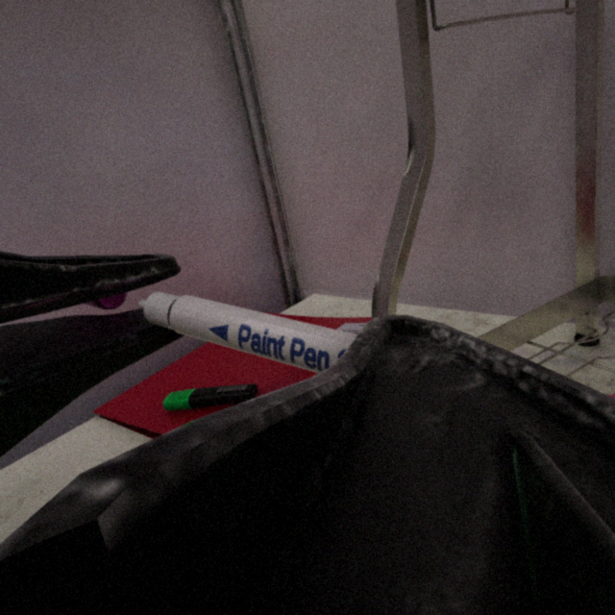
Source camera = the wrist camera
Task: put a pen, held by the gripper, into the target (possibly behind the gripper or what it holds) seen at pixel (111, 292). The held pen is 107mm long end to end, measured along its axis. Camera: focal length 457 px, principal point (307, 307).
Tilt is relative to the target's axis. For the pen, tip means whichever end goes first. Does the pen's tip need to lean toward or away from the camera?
It needs to lean away from the camera.
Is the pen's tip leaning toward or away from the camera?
It's leaning toward the camera.
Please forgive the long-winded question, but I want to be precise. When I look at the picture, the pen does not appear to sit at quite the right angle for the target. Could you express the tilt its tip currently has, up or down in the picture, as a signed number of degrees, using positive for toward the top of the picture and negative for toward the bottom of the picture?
+1.9°
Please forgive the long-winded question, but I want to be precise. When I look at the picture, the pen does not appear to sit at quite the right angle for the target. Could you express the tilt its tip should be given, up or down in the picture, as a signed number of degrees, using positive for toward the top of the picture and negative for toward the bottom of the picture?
-1.9°
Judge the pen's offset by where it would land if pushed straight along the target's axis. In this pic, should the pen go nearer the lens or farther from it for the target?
Farther
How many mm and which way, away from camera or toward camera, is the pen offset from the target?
8 mm toward the camera.
